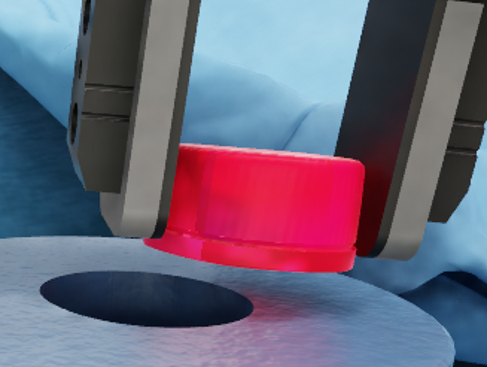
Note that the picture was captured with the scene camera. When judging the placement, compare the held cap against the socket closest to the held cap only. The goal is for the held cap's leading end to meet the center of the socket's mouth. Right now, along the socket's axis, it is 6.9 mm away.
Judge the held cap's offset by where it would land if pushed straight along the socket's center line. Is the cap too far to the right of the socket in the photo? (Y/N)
Y
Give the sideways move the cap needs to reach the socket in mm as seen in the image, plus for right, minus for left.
-14.5 mm
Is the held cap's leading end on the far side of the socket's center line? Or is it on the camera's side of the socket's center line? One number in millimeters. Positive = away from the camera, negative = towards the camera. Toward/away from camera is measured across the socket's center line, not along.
4.9
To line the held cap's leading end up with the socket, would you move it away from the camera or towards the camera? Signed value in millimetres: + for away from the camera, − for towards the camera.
-4.9
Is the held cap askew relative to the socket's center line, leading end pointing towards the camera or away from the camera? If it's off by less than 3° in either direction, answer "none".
towards
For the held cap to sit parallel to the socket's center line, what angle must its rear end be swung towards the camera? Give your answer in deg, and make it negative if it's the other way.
5
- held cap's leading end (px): [245, 255]
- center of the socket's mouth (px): [145, 296]
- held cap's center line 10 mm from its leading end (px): [254, 191]
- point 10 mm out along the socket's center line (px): [151, 233]
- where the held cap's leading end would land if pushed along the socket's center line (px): [239, 298]
